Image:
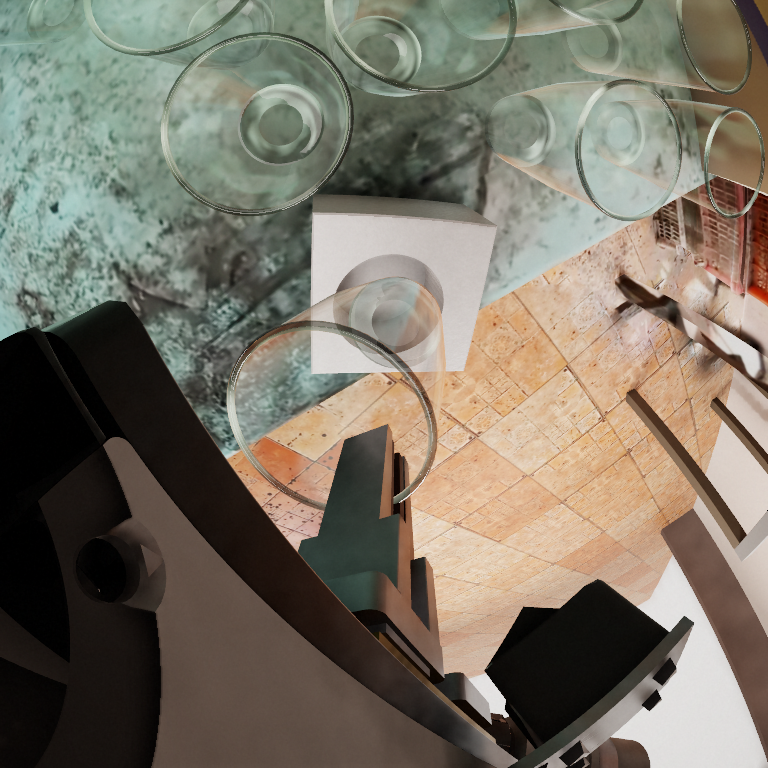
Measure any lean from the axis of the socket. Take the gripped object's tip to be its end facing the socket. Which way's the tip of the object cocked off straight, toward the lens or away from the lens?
Away
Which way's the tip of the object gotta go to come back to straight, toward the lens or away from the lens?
Toward
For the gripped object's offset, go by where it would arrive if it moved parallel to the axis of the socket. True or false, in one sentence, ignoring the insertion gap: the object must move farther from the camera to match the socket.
False, it must not move farther from the camera.
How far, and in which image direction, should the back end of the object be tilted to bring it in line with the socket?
16.0° to the right
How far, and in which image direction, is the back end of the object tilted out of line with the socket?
16.0° to the left
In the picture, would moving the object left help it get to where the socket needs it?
Yes
